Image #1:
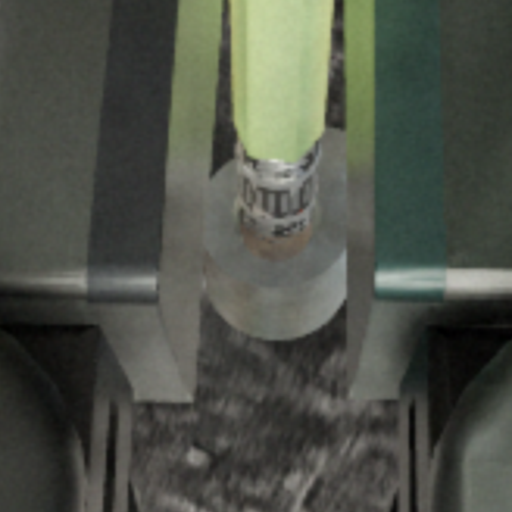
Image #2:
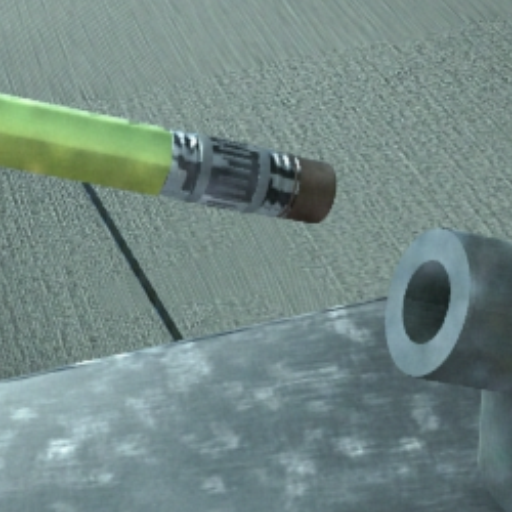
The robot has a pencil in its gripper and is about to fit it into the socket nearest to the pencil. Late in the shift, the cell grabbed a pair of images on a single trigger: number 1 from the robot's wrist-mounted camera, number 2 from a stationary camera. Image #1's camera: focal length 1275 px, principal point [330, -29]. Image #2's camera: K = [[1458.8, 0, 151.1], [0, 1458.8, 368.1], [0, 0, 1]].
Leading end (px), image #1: [276, 231]
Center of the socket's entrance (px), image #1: [276, 214]
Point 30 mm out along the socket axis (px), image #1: [272, 66]
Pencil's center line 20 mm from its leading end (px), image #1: [278, 121]
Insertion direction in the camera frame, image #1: [-0.02, 0.60, 0.80]
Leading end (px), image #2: [323, 193]
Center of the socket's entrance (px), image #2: [425, 302]
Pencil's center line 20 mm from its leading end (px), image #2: [154, 160]
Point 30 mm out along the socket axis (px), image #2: [187, 256]
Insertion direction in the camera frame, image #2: [0.92, 0.15, 0.37]
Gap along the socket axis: 15.5 mm
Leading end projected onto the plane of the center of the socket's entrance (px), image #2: [443, 220]
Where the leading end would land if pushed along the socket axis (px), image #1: [277, 296]

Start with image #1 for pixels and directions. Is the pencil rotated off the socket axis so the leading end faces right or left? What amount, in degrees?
1 degree left

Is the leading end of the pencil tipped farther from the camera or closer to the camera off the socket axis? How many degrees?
1 degree closer

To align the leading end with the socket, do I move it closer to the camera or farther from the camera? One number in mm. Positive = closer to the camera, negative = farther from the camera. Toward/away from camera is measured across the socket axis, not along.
-9.5

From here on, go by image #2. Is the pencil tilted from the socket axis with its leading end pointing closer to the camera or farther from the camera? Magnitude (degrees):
1 degree closer

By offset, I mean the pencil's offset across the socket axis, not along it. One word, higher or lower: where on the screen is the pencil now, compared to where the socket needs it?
higher

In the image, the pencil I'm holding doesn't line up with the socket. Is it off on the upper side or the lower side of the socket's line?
upper
